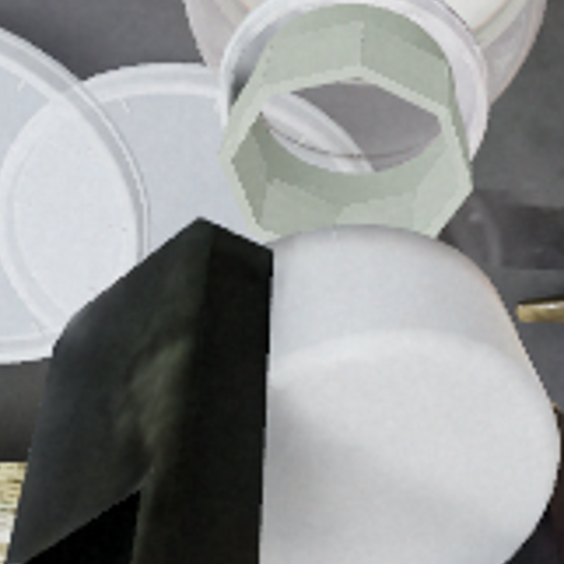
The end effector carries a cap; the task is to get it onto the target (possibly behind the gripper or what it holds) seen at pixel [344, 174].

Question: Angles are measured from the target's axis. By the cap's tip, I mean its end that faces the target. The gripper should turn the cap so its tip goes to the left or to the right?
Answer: So the tip goes to the right.

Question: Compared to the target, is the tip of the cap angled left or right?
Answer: Left.

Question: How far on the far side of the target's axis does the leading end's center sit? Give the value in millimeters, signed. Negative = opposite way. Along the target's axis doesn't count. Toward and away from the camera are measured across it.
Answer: 1.7

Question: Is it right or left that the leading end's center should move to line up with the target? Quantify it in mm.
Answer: 0.0 mm

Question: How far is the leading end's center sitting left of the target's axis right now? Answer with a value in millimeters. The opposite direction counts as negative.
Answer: 0.0

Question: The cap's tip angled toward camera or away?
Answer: away

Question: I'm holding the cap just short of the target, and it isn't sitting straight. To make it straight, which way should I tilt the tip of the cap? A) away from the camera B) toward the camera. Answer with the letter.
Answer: B
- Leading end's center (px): [326, 379]
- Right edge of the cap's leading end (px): [505, 358]
